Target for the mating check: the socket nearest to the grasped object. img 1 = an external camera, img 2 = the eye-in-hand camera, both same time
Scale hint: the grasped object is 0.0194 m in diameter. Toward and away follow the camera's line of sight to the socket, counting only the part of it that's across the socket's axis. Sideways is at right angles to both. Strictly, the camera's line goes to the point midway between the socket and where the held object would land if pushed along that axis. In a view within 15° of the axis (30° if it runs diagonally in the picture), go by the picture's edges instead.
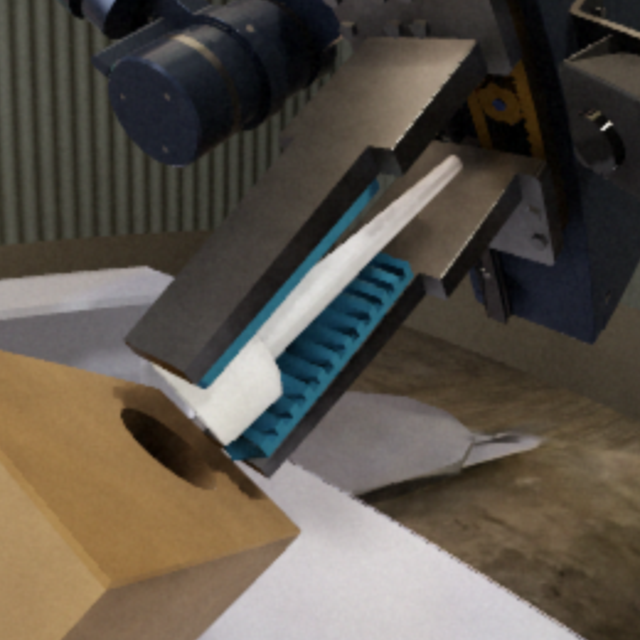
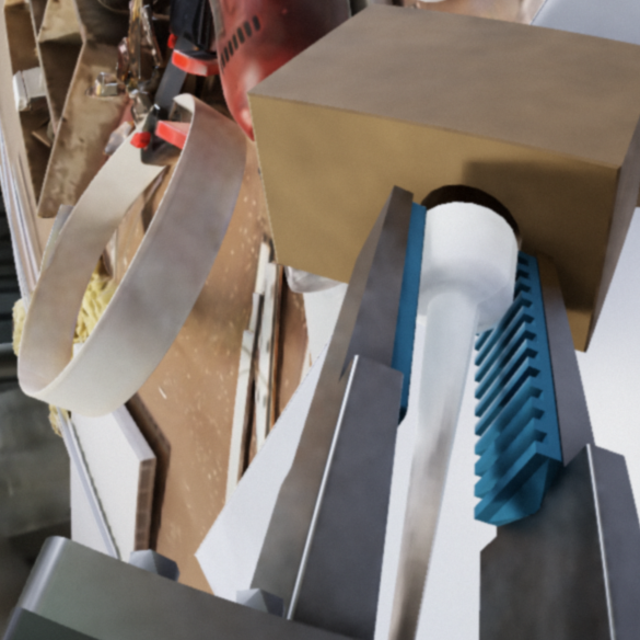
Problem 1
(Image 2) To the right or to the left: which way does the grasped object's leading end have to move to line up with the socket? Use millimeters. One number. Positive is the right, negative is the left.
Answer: -0.4

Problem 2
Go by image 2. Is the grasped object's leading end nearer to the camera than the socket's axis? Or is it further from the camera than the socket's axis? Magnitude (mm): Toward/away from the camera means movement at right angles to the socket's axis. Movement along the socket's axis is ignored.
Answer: nearer, 3.6 mm

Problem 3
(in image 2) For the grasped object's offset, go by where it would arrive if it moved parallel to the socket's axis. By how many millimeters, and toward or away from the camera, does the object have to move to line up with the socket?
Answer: 3.6 mm away from the camera.
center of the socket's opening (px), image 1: (169, 447)
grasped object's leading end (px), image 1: (188, 404)
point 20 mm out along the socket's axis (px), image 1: (243, 357)
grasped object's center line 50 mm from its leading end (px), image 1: (388, 223)
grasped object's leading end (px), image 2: (463, 244)
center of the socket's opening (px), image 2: (468, 232)
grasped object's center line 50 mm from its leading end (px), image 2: (424, 498)
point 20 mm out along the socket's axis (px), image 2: (425, 299)
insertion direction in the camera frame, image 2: [0.42, -0.61, 0.67]
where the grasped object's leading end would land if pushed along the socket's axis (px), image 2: (477, 221)
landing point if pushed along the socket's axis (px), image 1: (162, 436)

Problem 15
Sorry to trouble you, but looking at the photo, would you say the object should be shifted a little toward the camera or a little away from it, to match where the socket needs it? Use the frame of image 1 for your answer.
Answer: toward

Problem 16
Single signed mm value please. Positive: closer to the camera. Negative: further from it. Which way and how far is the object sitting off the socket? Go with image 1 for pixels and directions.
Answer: -2.8
